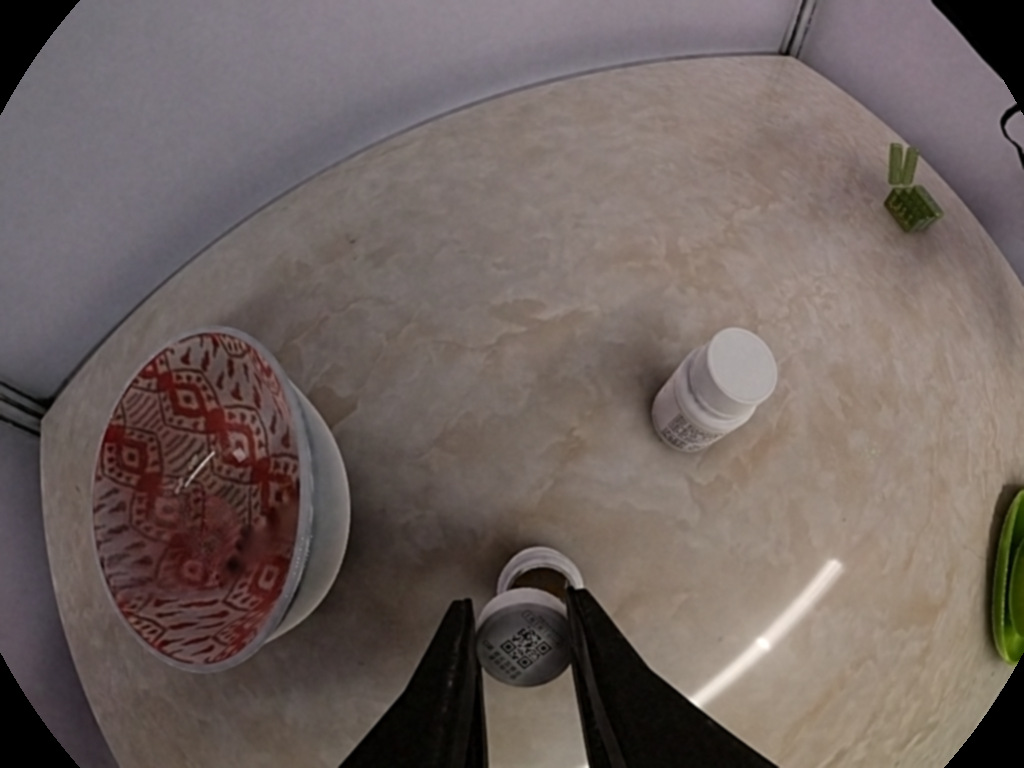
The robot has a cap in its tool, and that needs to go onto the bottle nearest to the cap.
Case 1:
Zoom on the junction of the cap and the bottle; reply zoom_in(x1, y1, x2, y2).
zoom_in(470, 500, 650, 680)
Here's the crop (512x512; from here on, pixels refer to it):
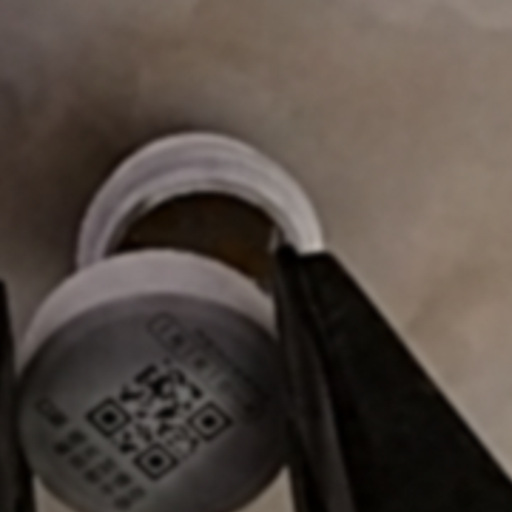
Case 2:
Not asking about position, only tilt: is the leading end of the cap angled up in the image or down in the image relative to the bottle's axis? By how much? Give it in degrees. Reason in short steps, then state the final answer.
Leading end at (156, 372)
10 mm back along its center line: (158, 414)
If it were straight, that would be at (154, 398)
The difference has a component of 16.4 px down in the image
At about 10.26 px/mm, that's 16.4 / 10.26 = 1.6 mm
Its tail end leans asin(1.6 / 10) = 9° that way, so its leading end points up in the image
Answer: Up, 9°
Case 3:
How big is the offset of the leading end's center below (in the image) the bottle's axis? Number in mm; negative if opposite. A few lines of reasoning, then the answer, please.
Leading end at (156, 372), bottle at (204, 280)
Gap along the axis ≈ 9.4 mm
Pushed straight on, it lands at (158, 352)
Its miss has a component of 71.7 px down in the image
Scale that way ≈ 8.96 px/mm
Offset = 71.7 / 8.96 = 8.0 mm
Answer: 8.0
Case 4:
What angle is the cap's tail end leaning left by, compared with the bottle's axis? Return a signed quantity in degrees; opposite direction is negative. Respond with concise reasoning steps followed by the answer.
Leading end at (156, 372)
10 mm back along its center line: (158, 414)
If it were straight, that would be at (154, 398)
The difference has a component of 4.4 px right
At about 11.42 px/mm, that's 4.4 / 11.42 = 0.4 mm
Its tail end leans asin(0.4 / 10) = 2° that way, so its leading end points left
Answer: -2
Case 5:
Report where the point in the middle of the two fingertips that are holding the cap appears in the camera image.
(148, 321)
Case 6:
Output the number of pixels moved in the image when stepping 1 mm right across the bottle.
9.6
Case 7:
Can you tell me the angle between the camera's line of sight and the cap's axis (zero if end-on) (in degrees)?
23°
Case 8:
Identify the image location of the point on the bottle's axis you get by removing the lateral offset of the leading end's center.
(206, 295)
